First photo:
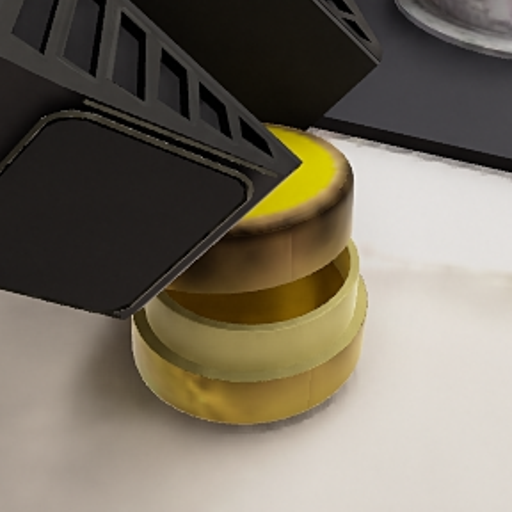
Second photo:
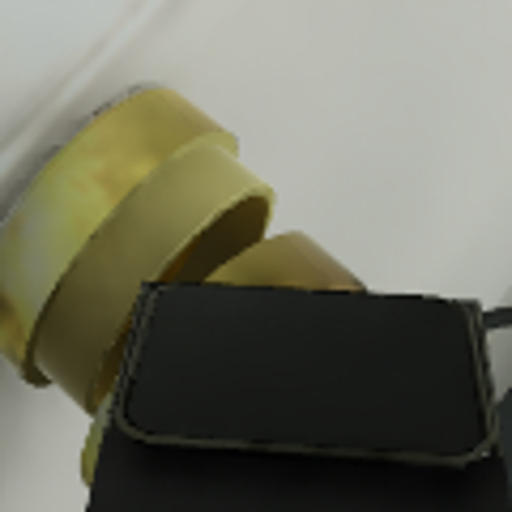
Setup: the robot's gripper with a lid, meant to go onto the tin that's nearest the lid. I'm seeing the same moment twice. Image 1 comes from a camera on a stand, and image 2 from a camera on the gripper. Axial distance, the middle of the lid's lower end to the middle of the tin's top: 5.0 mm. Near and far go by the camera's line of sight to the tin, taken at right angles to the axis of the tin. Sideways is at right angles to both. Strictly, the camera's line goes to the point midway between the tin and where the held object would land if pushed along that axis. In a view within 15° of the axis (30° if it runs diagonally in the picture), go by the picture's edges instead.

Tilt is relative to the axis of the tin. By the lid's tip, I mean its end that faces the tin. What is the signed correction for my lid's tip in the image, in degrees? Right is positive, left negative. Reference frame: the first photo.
-3°
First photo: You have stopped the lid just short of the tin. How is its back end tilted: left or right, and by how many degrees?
Left, 3°
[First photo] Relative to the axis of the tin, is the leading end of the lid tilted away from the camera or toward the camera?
toward
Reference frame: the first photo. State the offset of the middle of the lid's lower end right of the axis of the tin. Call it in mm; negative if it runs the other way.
-3.0
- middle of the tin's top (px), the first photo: (254, 257)
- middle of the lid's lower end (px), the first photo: (231, 225)
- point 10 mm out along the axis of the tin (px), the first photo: (258, 193)
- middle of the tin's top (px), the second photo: (186, 301)
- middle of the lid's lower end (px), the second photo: (206, 362)
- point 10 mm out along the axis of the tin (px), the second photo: (268, 372)
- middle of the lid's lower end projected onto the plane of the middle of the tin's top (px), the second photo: (166, 327)
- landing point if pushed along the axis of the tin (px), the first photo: (230, 256)
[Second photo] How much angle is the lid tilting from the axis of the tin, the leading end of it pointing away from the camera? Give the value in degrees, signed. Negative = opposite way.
7
